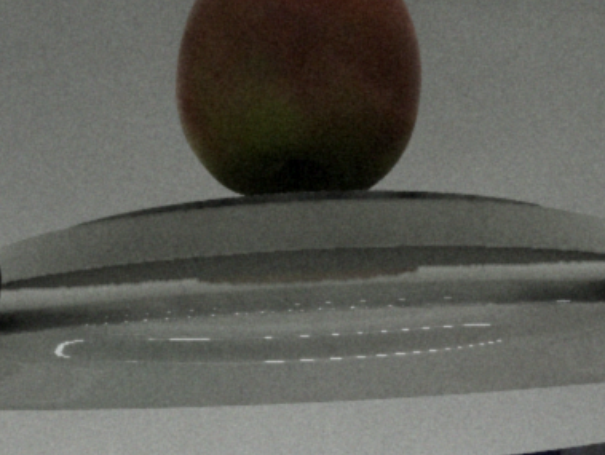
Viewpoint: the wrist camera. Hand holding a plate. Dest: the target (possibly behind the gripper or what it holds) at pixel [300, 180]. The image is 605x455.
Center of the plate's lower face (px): [304, 258]
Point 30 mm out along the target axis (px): [305, 284]
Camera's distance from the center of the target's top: 28.6 cm
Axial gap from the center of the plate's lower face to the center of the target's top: 25.7 mm
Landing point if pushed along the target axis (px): [299, 167]
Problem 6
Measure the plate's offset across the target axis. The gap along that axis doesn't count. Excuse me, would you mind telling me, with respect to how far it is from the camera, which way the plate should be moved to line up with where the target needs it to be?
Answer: Farther from the camera
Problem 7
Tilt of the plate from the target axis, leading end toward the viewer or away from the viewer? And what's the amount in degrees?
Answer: Toward, 11°
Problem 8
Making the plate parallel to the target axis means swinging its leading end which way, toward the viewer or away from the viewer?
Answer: Away
